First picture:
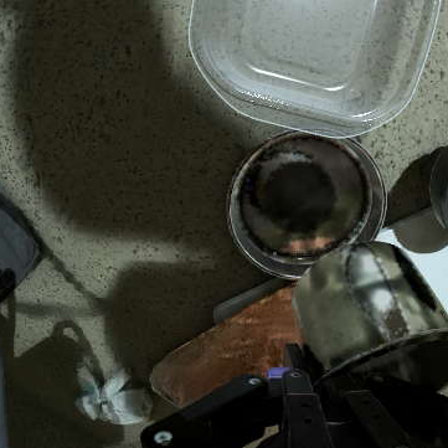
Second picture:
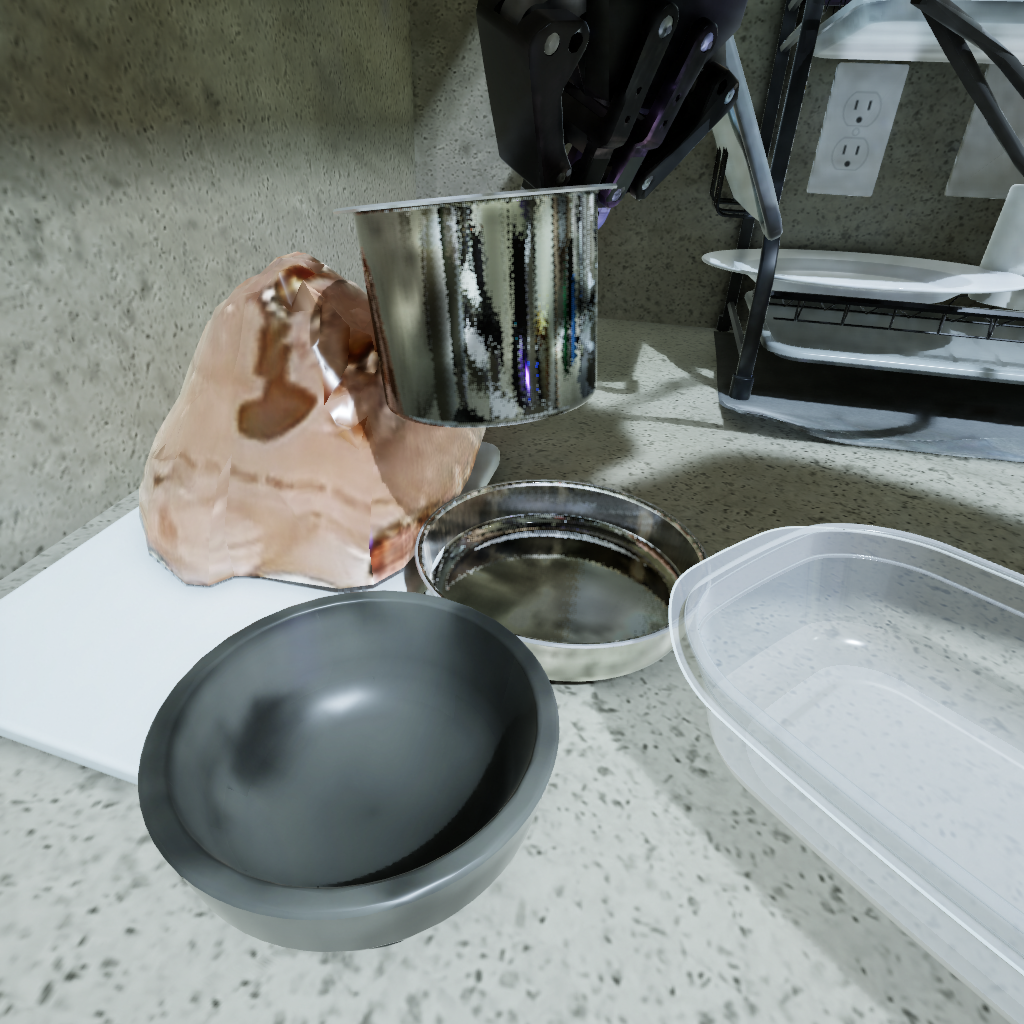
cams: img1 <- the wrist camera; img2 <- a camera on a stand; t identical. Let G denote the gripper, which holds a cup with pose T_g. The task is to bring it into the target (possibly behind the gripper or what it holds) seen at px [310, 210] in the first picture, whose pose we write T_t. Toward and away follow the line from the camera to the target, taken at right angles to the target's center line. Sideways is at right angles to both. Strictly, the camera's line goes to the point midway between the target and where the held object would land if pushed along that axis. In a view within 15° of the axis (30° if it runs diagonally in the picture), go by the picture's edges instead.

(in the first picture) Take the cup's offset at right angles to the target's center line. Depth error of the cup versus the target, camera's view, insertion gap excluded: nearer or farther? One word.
farther
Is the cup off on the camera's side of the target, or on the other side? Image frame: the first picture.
the other side
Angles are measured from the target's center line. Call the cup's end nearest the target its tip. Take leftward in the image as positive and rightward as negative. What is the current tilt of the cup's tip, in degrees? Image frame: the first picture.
-4.3°
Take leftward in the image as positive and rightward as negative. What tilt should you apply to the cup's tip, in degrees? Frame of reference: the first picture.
4.3°
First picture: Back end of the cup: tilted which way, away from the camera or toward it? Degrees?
Away from the camera, 6.6°
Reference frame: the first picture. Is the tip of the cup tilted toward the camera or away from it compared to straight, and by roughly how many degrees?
Toward the camera, 6.6°
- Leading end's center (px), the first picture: x=354, y=291
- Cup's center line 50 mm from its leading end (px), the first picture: x=378, y=352
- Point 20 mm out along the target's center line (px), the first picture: x=317, y=220
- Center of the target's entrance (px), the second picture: x=562, y=547
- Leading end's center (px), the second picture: x=492, y=397
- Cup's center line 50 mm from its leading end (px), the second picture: x=482, y=269
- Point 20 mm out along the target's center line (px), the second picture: x=565, y=509
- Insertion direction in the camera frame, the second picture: [-0.04, 0.86, 0.51]
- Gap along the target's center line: 69.4 mm
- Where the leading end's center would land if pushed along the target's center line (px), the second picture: x=488, y=537
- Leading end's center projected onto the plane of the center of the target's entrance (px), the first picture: x=328, y=243
